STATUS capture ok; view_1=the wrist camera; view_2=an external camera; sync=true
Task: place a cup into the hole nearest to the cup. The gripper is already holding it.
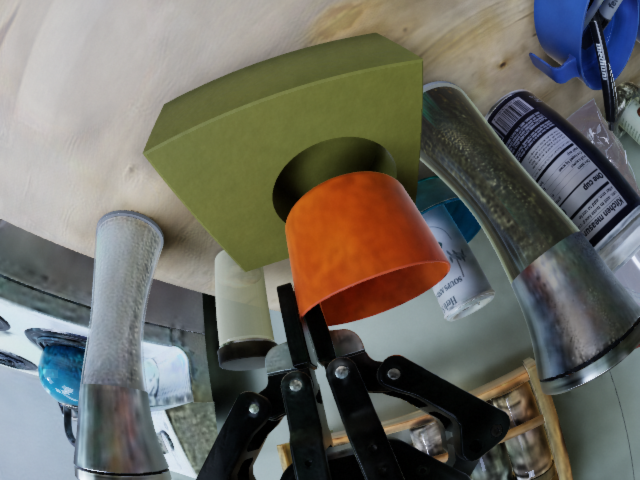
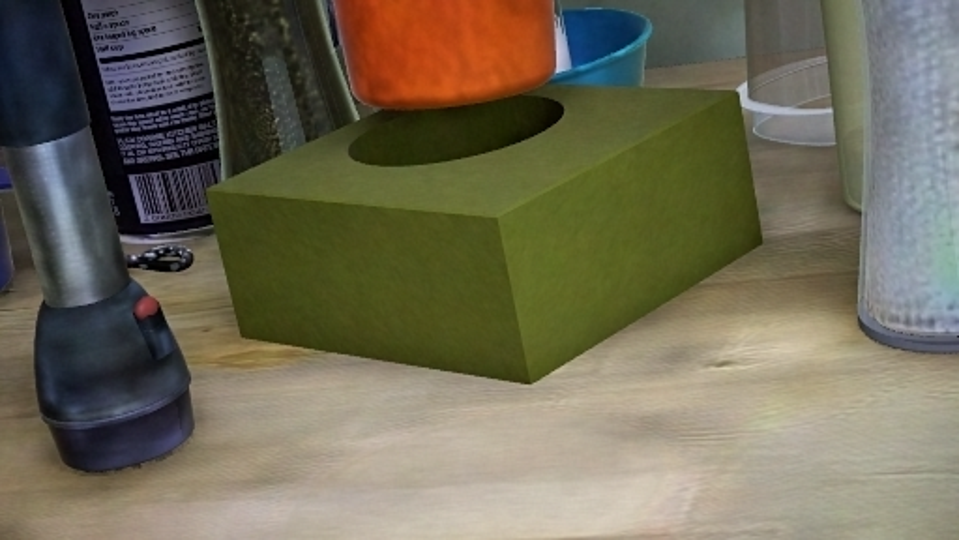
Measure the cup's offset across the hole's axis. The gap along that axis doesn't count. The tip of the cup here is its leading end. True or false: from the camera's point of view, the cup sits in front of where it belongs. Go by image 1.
False
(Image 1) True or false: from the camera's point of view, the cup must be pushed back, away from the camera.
False
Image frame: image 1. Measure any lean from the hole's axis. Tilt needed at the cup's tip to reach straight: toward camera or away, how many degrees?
Away, 6°
